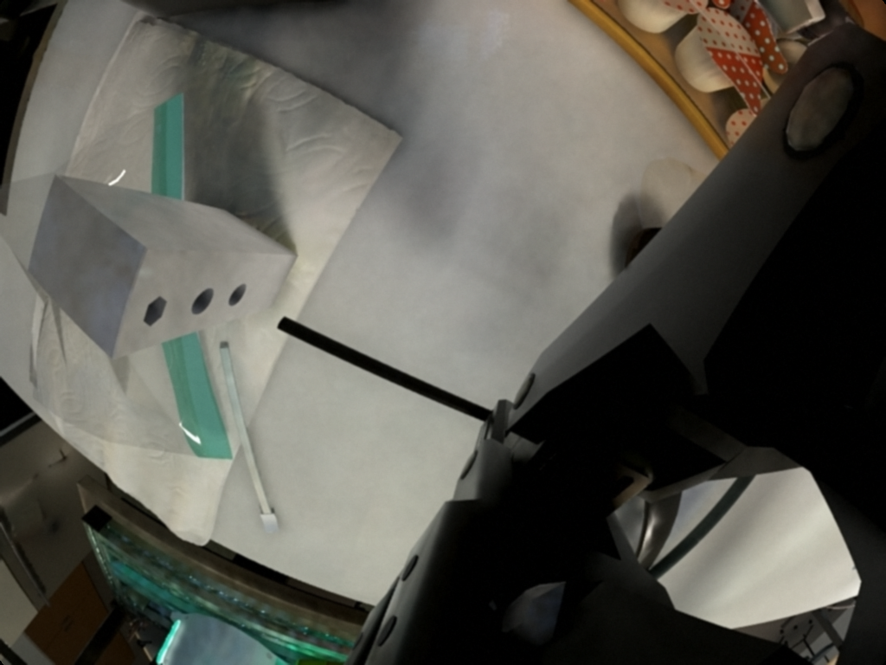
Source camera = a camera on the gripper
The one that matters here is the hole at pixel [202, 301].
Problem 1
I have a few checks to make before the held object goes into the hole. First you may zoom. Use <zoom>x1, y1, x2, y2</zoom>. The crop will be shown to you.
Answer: <zoom>150, 160, 430, 440</zoom>
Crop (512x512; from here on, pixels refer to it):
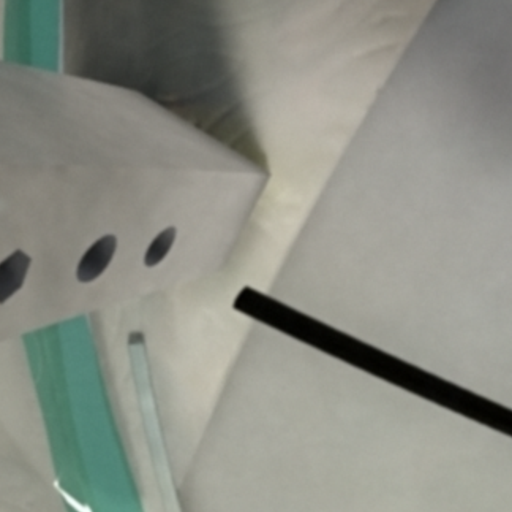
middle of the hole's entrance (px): (96, 258)
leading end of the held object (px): (240, 297)
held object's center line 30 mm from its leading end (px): (428, 386)
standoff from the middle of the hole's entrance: 21.9 mm
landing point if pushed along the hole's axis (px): (126, 222)
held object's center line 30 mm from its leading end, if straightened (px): (418, 405)
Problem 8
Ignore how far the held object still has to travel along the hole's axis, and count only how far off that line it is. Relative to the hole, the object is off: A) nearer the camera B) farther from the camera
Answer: B
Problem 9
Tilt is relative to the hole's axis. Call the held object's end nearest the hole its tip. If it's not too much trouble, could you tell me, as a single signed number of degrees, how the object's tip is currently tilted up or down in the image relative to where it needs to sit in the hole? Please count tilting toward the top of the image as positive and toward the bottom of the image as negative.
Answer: -6°
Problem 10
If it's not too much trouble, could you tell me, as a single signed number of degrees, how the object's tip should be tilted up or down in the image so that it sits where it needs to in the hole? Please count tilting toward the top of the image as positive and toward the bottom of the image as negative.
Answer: +6°
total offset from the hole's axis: 7.2 mm
